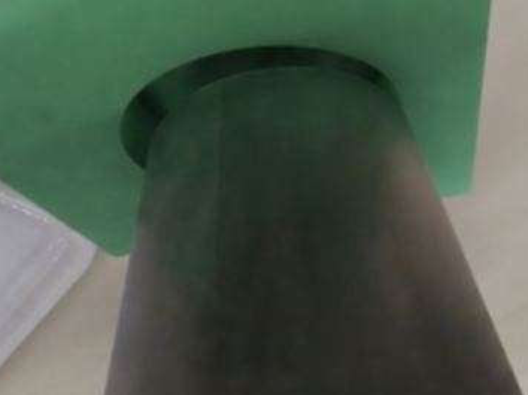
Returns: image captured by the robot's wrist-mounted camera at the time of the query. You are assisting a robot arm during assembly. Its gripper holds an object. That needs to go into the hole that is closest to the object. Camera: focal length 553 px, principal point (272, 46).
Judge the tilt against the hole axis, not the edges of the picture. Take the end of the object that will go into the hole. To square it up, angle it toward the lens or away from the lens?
Toward the lens
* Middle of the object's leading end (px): (280, 143)
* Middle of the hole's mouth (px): (263, 134)
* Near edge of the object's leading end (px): (273, 63)
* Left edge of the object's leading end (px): (156, 156)
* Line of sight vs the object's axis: 57.5°
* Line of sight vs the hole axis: 59.9°
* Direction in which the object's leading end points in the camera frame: [-0.08, -0.73, 0.68]
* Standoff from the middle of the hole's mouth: 3.1 mm
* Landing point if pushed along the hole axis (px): (278, 132)
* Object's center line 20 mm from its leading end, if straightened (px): (289, 224)
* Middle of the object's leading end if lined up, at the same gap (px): (264, 145)
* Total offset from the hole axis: 3.7 mm
